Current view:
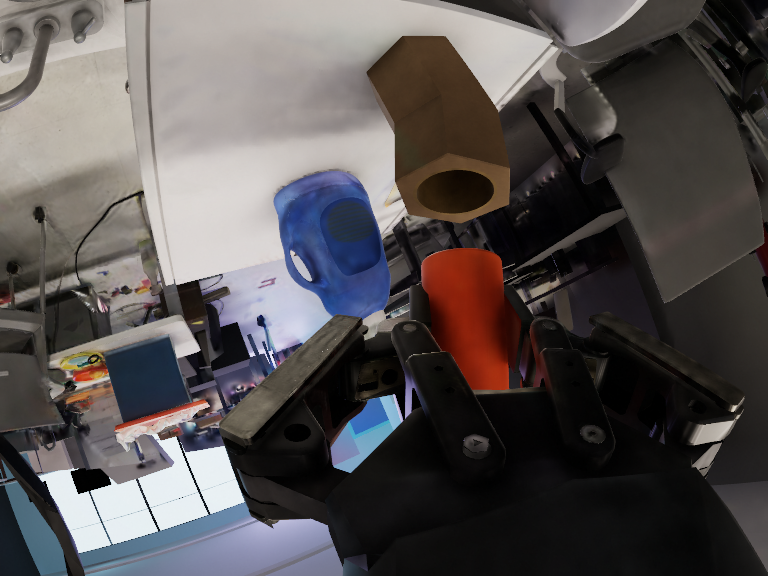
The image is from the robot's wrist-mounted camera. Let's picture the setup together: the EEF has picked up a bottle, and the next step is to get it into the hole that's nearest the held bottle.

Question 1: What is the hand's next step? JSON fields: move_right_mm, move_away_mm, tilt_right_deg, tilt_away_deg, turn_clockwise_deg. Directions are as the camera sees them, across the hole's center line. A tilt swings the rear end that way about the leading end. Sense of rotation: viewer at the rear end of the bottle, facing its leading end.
{"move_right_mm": -0.1, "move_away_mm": 2.3, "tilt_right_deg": 1, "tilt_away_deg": -4, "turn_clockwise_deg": 0}
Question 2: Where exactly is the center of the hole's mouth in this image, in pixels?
(455, 193)
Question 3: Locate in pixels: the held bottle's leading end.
(461, 261)
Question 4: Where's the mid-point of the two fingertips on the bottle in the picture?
(460, 304)
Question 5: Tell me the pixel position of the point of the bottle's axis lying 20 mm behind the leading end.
(463, 307)
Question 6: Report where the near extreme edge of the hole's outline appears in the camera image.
(453, 170)
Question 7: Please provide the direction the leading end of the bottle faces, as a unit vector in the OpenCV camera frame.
[0.01, -0.96, 0.28]
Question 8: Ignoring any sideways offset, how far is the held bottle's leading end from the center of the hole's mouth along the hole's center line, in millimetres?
36.7 mm
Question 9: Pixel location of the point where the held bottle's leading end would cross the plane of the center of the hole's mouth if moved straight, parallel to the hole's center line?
(455, 190)
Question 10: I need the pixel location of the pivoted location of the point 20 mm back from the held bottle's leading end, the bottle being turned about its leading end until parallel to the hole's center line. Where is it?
(464, 306)
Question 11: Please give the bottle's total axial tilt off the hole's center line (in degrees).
4.3
